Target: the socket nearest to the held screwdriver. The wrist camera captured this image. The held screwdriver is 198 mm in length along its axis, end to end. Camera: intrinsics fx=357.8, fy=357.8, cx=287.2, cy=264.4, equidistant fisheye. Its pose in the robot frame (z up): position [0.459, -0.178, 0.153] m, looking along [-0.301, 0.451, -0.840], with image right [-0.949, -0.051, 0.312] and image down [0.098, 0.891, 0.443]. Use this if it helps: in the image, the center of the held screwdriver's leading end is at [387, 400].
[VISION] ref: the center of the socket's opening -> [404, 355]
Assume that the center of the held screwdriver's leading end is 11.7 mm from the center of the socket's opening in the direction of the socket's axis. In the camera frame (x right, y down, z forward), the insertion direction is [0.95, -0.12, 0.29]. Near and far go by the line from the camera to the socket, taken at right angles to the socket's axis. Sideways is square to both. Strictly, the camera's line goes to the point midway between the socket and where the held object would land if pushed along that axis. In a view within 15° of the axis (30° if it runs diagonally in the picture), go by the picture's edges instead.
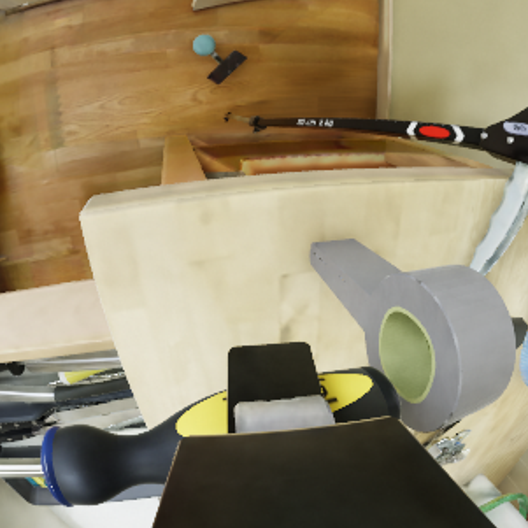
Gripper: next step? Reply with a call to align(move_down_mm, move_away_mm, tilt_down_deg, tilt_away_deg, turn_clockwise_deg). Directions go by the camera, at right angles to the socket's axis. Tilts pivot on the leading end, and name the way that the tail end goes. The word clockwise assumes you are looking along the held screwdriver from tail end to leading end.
align(-12.1, 2.8, -1, 0, 0)
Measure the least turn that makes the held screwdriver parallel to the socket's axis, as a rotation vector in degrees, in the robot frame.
[0, 1, 0]
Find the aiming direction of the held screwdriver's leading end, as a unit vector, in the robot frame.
[-1.00, -0.03, -0.02]
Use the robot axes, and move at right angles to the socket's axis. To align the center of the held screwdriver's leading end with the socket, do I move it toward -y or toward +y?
-y
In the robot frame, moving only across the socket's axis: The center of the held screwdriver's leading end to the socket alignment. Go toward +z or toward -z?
-z
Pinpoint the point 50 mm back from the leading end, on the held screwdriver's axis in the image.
[220, 446]
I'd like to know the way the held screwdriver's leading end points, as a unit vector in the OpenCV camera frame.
[0.94, -0.13, 0.30]
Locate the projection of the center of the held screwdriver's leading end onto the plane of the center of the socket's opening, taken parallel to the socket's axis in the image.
[418, 389]
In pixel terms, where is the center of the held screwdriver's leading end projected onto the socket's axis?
[373, 364]
